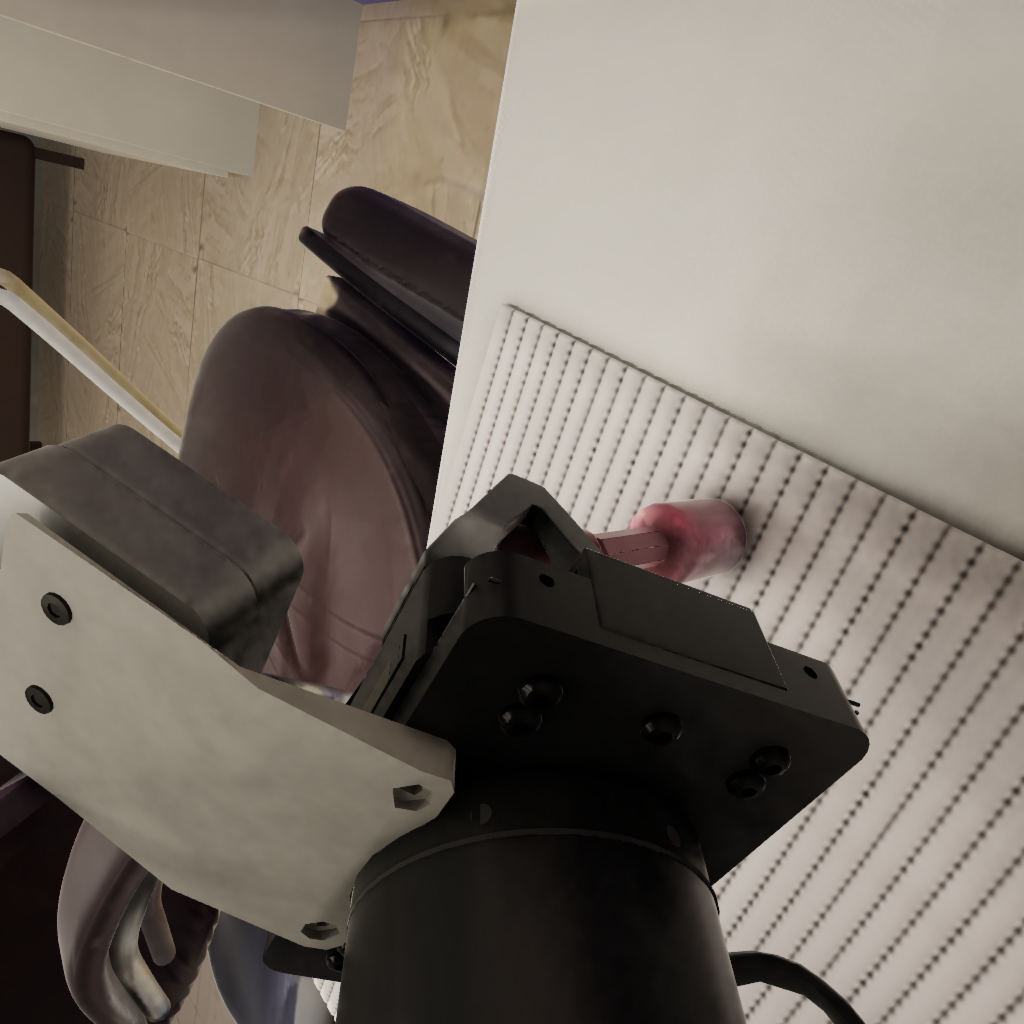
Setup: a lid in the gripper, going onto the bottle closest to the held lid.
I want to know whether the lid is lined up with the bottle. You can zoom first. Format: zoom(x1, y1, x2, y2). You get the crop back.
zoom(460, 460, 660, 660)
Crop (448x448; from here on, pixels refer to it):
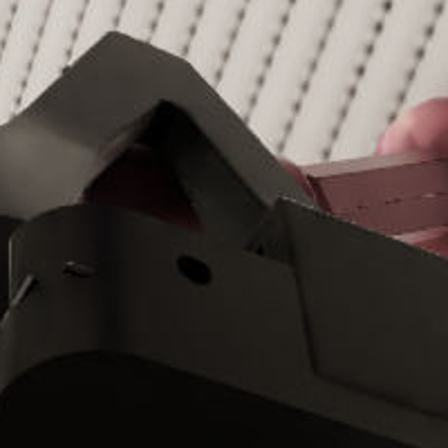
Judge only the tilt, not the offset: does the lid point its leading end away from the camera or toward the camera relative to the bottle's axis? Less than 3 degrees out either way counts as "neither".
toward
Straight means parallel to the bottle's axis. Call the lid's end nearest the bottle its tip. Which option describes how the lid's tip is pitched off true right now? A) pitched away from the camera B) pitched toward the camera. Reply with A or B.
B
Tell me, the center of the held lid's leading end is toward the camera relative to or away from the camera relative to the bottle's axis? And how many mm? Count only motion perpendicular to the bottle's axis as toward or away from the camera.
toward, 0.2 mm
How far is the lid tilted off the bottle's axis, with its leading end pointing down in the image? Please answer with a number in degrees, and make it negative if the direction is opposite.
12
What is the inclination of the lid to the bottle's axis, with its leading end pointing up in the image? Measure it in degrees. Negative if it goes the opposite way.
-12
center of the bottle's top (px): (294, 216)
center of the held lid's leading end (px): (278, 219)
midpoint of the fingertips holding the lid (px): (105, 131)
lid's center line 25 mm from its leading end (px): (111, 202)
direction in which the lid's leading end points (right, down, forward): [0.83, 0.12, 0.55]
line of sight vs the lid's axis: 51 degrees
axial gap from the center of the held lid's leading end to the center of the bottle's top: 3.4 mm
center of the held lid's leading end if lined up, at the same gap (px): (276, 219)
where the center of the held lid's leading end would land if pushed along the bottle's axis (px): (295, 216)
